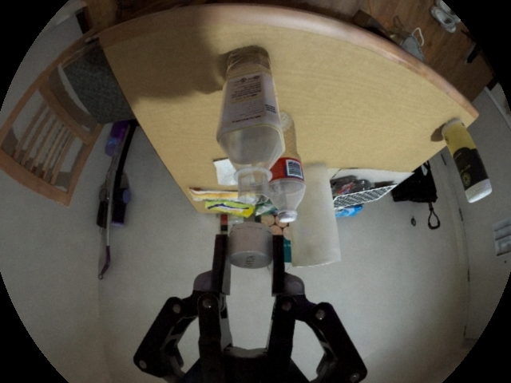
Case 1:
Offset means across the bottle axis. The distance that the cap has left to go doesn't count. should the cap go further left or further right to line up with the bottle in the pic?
further right

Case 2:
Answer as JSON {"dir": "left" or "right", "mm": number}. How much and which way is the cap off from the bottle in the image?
{"dir": "left", "mm": 2}

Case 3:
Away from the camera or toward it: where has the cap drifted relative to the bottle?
Toward it

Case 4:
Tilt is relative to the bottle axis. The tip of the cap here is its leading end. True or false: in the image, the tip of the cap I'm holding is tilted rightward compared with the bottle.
True

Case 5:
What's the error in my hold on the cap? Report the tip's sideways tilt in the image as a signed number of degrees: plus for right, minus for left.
4°

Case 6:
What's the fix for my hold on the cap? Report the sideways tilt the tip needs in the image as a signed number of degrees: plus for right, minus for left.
-4°

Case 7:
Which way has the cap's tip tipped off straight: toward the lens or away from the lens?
Away from the lens, by 20°.
